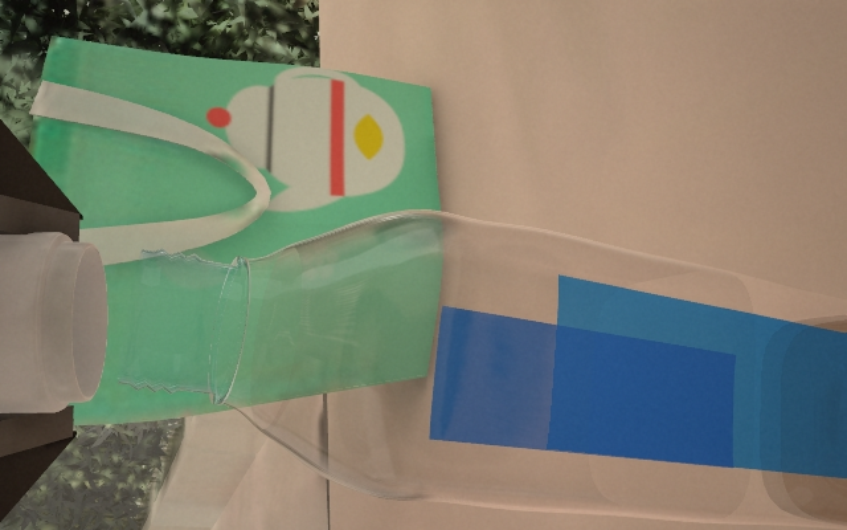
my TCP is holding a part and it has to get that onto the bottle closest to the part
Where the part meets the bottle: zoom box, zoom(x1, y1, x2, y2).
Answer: zoom(0, 240, 260, 500)
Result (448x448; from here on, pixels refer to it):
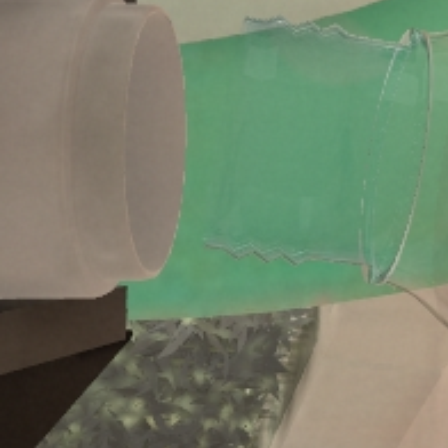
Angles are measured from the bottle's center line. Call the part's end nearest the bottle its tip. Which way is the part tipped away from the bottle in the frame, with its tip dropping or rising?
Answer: rising
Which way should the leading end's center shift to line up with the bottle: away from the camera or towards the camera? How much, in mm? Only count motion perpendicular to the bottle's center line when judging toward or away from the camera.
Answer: Can't tell exactly from this view: somewhere between 3.0 mm towards and 12.0 mm away. I'd look again from closer, or from another side.
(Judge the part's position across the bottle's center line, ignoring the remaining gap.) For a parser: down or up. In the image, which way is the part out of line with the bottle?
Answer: down
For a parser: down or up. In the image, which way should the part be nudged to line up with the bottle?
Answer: up
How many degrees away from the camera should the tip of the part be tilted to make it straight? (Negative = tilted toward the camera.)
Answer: 13°
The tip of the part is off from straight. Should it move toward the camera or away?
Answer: away
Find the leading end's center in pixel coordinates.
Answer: (157, 140)
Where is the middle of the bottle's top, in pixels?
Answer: (245, 133)
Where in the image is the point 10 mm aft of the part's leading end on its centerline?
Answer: (56, 141)
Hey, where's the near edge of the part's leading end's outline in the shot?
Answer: (122, 142)
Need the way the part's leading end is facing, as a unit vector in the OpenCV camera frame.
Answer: [0.98, 0.00, 0.18]
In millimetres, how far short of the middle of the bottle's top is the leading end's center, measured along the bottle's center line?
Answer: 8.6 mm
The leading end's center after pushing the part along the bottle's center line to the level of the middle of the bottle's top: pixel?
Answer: (242, 152)
